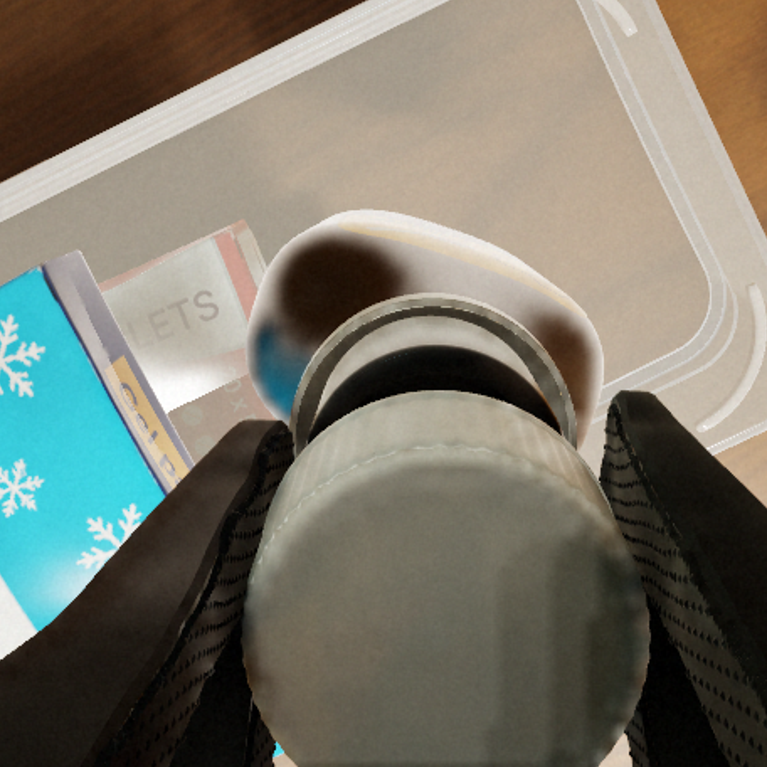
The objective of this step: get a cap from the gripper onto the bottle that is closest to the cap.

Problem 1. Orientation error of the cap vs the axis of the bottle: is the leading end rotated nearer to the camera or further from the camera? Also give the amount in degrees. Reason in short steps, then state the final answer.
Leading end at (439, 564)
10 mm back along its center line: (443, 620)
If it were straight, that would be at (443, 615)
The difference has a component of 5.6 px further from the camera
At about 12.81 px/mm, that's 5.6 / 12.81 = 0.4 mm
Its tail end leans asin(0.4 / 10) = 2° that way, so its leading end points nearer to the camera
Final answer: 2 deg nearer
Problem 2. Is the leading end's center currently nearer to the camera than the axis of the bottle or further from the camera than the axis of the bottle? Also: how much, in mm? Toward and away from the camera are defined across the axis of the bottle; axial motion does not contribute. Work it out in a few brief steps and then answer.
Leading end at (439, 564), bottle at (436, 478)
Gap along the axis ≈ 7.2 mm
Pushed straight on, it lands at (436, 533)
Its miss has a component of 55.3 px further from the camera
Scale that way ≈ 10.62 px/mm
Offset = 55.3 / 10.62 = 5.2 mm
Final answer: 5.2 mm further
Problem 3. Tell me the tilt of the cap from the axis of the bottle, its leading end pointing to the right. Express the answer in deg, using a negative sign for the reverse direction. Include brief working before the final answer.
Leading end at (439, 564)
10 mm back along its center line: (443, 620)
If it were straight, that would be at (443, 615)
The difference has a component of 1.2 px to the left
At about 13.18 px/mm, that's 1.2 / 13.18 = 0.1 mm
Its tail end leans asin(0.1 / 10) = 1° that way, so its leading end points to the right
Final answer: 1
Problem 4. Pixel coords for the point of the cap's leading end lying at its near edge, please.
(422, 390)
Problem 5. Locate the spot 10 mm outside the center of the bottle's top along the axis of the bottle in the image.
(440, 515)
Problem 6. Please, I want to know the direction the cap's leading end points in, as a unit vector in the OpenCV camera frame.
[0.03, -0.12, 0.99]
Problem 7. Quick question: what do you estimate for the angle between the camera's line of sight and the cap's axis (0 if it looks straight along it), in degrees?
24
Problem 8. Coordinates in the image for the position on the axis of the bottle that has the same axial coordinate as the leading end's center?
(438, 504)
